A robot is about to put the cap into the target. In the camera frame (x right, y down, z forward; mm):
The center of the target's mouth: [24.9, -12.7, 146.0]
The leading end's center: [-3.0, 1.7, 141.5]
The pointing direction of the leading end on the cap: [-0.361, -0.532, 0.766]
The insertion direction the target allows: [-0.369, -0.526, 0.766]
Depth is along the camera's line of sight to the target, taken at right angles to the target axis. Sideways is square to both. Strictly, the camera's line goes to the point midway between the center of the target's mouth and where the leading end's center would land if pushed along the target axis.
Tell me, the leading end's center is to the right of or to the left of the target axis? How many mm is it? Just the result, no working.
30.0 mm left
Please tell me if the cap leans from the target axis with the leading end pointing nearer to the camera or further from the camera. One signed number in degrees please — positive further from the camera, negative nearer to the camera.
0
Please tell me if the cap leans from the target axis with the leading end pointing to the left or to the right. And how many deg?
1° right
